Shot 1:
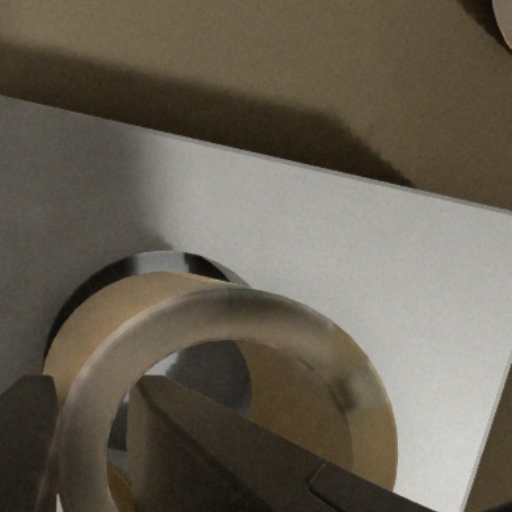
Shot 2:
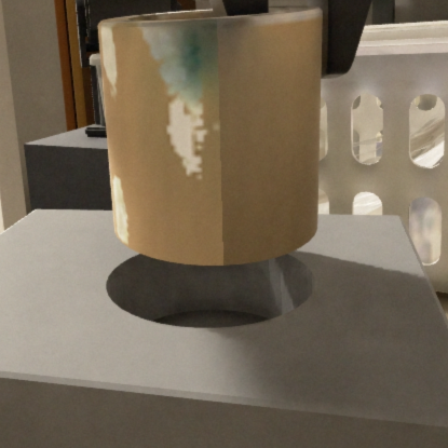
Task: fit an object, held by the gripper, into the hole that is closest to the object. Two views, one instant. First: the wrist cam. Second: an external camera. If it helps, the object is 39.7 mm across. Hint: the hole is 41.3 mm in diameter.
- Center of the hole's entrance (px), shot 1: [161, 370]
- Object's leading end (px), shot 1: [164, 395]
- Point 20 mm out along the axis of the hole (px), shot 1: [186, 399]
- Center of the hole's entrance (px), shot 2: [207, 277]
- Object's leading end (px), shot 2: [213, 220]
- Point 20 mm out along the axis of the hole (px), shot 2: [203, 181]
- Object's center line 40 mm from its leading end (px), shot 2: [207, 15]
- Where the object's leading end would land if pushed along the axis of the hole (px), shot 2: [216, 273]
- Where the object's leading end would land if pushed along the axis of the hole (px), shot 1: [151, 378]
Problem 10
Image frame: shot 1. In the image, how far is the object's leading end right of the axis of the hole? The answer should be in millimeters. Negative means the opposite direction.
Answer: -1.7
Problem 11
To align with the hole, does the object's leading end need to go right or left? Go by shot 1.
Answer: Right
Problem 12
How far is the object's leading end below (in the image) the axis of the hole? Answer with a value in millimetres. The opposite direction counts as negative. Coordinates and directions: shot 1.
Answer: +1.5
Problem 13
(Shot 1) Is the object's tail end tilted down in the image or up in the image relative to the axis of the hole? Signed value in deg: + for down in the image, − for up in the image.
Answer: -4
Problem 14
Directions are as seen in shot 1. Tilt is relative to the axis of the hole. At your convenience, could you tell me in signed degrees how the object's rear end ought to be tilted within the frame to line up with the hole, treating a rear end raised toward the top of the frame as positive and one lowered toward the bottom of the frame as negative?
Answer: -4°
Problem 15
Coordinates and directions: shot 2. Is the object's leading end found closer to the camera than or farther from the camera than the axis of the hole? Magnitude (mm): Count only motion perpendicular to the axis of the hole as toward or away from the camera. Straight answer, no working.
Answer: Farther, 1.6 mm
